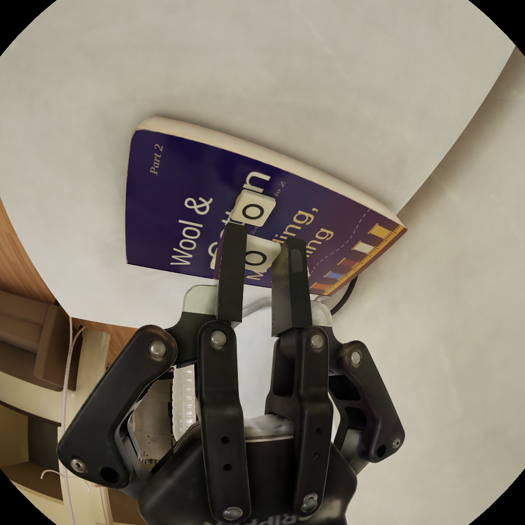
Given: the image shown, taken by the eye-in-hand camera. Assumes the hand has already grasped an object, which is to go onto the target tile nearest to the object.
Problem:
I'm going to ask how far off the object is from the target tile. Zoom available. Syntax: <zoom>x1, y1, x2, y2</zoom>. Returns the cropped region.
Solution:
<zoom>170, 160, 300, 290</zoom>
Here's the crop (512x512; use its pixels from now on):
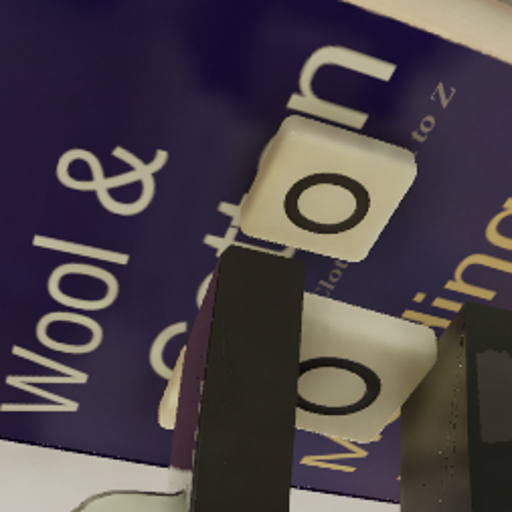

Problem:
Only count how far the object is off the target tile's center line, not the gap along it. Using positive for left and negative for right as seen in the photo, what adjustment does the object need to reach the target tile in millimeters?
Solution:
-2 mm

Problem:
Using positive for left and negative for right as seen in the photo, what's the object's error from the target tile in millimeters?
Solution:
+2 mm

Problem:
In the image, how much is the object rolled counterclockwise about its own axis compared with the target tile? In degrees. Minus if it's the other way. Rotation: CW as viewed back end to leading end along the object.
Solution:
0

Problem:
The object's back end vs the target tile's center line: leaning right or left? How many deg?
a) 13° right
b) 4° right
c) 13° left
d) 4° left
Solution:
d

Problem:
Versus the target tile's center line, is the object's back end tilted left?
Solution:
Yes

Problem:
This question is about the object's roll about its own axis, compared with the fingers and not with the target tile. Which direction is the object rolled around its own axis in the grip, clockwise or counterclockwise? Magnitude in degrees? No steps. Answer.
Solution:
Clockwise, 5°

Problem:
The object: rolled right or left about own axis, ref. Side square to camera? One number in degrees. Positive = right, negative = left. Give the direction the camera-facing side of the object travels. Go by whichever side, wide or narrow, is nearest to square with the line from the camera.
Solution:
24

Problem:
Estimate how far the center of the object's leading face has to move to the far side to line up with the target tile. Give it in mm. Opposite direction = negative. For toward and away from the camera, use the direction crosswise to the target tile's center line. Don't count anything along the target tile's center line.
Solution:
-2

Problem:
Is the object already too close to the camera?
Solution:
No

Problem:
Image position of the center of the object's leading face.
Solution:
(330, 358)

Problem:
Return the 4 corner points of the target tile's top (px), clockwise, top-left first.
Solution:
(288, 129), (423, 170), (361, 268), (236, 236)

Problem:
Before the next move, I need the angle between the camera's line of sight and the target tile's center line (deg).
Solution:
40°

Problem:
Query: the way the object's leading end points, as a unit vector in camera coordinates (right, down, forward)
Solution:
[-0.04, -0.79, 0.61]

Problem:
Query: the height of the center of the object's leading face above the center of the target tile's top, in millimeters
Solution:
25 mm

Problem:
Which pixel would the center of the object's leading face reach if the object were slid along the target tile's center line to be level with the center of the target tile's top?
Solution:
(314, 219)
